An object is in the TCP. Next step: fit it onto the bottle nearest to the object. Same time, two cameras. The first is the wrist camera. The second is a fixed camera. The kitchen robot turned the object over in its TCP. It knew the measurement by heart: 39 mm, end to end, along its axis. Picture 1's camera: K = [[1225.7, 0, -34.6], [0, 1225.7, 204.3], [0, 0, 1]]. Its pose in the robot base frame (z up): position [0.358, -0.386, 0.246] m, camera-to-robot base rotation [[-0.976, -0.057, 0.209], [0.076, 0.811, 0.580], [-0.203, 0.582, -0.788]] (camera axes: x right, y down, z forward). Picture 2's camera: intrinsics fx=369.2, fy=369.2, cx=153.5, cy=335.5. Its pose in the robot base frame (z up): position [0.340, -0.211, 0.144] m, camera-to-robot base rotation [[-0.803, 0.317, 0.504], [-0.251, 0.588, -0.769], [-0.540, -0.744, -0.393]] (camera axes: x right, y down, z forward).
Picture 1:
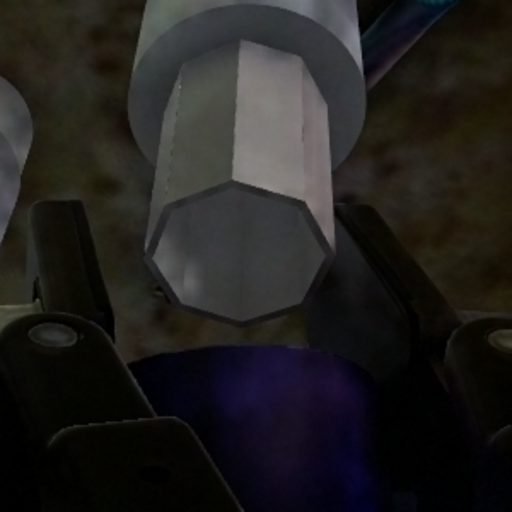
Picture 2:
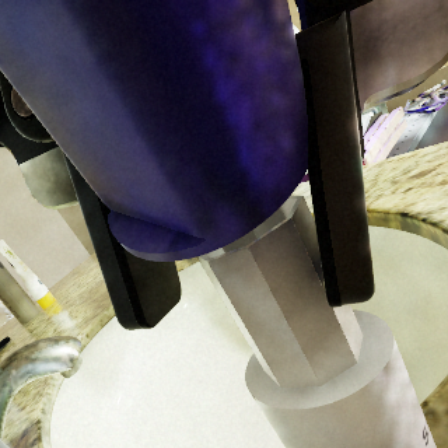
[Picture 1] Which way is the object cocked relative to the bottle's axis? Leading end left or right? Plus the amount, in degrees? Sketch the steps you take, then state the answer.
Leading end at [226, 397]
10 mm back along its center line: [234, 477]
If it were straight, that would be at [223, 457]
The difference has a component of 11.4 px right
At about 8.72 px/mm, that's 11.4 / 8.72 = 1.3 mm
Its back end leans asin(1.3 / 10) = 7° that way, so its leading end points left
So: left, 7°
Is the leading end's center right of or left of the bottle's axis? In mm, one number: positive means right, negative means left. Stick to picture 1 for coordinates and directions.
-0.6
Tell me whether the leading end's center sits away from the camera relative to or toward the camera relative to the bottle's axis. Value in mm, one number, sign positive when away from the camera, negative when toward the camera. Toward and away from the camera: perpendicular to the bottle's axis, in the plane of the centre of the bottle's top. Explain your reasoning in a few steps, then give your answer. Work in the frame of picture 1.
Picture 1: leading end at [226, 397], bottle at [238, 257]
Picture 2: leading end at [202, 178], bottle at [245, 226]
Let g be the gap along the axis, d the offset away from picture 1's camera, and s the offset to the right in picture 1
s ≈ -0.6 mm
In picture 1 it looks 17.2 mm out along the axis: 0.62 g + 0.79 d = 17.2
In picture 2 it looks 10.6 mm out along the axis: 0.96 g - 0.28 d - 0.05 s = 10.6
Solving: g = 14.1 mm, d = 10.7 mm
So: +10.7
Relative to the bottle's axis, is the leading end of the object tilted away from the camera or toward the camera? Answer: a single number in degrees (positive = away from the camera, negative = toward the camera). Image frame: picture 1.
-26
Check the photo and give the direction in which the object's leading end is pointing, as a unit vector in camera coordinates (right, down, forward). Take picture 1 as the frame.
[0.02, -0.87, 0.48]
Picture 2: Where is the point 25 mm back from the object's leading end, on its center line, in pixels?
[121, 13]
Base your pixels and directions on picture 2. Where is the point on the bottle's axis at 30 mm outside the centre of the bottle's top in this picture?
[169, 77]
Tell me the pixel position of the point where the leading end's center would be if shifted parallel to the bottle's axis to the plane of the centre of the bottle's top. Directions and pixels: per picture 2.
[240, 248]
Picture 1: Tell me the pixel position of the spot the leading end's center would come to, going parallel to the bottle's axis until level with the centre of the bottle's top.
[230, 321]
